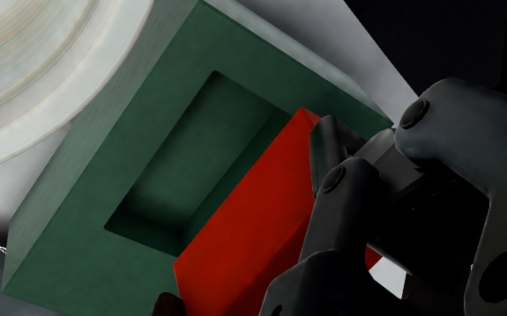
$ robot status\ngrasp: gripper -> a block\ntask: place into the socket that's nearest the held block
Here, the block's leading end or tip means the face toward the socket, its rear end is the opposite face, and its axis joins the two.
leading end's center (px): [273, 205]
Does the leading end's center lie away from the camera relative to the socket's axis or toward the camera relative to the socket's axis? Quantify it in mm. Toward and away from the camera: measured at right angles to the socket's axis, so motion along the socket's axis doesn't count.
1 mm toward
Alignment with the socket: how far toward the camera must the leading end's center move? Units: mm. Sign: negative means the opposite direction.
-1
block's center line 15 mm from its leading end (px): [290, 242]
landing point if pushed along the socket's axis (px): [247, 151]
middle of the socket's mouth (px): [201, 174]
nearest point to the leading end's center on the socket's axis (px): [220, 231]
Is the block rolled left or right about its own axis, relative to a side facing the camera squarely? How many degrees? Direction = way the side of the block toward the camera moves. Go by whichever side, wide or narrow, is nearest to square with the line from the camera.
33° left
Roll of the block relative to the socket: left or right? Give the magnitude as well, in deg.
0°
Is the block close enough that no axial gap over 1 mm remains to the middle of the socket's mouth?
no
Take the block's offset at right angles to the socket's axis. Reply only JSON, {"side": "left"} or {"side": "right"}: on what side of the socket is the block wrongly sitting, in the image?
{"side": "right"}
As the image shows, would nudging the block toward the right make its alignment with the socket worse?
Yes
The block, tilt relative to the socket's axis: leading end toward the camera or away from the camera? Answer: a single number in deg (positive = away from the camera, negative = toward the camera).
-8
